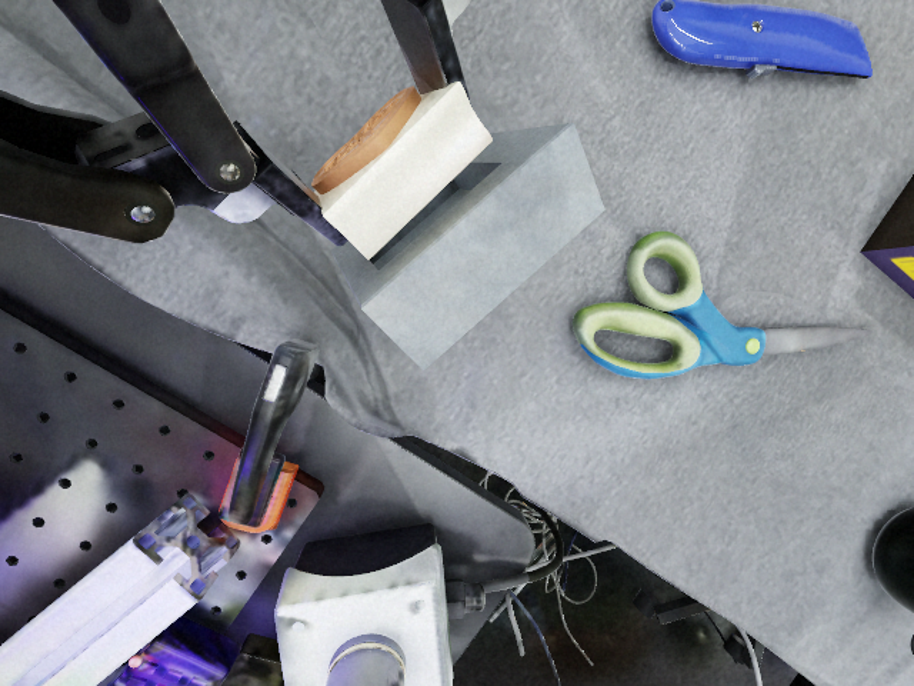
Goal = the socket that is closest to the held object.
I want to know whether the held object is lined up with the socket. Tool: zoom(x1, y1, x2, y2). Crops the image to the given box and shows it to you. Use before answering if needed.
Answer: zoom(330, 70, 590, 330)
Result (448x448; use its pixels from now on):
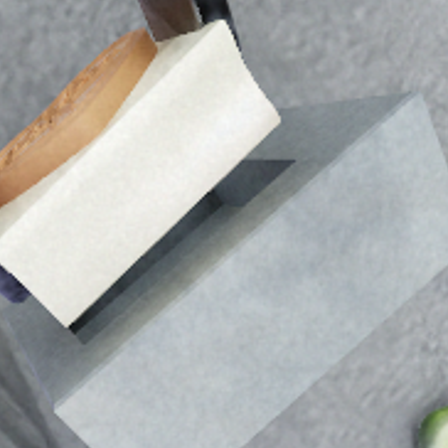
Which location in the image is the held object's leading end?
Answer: (135, 208)
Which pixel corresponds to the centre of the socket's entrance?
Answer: (148, 237)
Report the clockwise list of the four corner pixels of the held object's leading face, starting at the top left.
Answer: (31, 270), (186, 118), (282, 120), (66, 329)
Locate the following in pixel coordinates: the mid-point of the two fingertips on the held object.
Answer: (108, 175)
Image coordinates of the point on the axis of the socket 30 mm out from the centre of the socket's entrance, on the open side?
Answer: (54, 104)
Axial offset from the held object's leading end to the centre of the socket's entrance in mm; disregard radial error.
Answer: 7.1 mm
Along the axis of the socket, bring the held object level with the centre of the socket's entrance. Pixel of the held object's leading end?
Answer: (156, 237)
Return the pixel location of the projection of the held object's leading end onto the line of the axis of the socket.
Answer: (128, 208)
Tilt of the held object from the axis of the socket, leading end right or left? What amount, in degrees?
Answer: Right, 4 degrees
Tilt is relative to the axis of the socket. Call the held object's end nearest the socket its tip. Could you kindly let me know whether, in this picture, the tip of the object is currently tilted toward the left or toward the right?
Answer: The tip is tilted toward the right.
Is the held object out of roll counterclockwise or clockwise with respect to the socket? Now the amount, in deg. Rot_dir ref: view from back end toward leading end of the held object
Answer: Clockwise, 3 degrees
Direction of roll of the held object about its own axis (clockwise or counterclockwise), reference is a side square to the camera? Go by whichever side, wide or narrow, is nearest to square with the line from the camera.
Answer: Counterclockwise
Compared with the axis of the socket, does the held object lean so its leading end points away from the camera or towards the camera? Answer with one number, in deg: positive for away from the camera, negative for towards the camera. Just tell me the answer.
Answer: +2
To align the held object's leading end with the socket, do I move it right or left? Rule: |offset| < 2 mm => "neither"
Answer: neither
